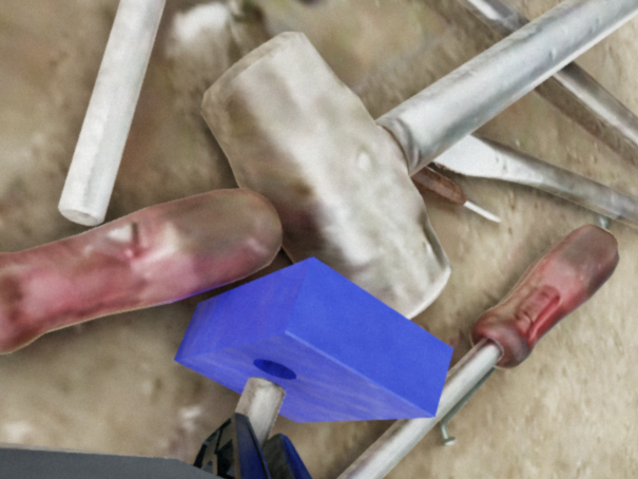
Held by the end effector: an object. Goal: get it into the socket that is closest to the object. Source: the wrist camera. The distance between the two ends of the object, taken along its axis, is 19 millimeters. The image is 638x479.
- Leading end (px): (268,383)
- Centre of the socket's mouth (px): (274,369)
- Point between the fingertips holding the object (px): (245,442)
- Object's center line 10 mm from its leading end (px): (253,421)
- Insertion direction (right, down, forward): [0.32, -0.88, 0.35]
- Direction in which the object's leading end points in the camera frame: [0.34, -0.89, 0.29]
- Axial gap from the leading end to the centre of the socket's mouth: 5 mm
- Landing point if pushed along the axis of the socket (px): (275,363)
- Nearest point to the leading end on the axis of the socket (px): (267,388)
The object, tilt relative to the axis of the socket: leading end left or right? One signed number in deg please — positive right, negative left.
1
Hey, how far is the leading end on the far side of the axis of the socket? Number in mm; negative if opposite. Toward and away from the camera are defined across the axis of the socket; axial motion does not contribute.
-5
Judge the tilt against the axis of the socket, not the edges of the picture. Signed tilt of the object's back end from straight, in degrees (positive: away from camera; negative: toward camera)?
+3°
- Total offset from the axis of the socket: 5 mm
